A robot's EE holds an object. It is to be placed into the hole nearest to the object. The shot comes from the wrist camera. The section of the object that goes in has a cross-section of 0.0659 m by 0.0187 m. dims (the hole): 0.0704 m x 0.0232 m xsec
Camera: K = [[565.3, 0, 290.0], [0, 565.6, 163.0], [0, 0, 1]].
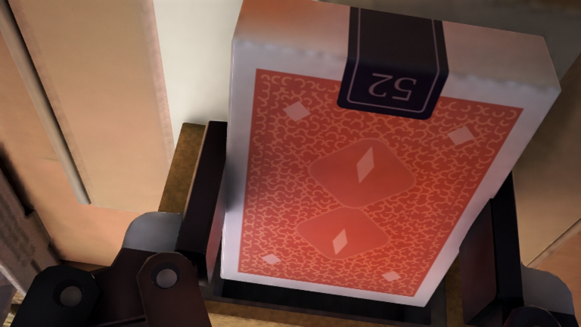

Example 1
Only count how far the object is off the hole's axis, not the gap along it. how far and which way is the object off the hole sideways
1.0 mm left
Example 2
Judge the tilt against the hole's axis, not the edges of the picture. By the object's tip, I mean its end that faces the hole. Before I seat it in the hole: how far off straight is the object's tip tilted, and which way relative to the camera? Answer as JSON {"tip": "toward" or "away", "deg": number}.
{"tip": "toward", "deg": 7.8}
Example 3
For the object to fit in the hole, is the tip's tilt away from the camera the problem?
No
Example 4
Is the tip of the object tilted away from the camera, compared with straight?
No
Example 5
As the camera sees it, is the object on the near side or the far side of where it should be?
the far side
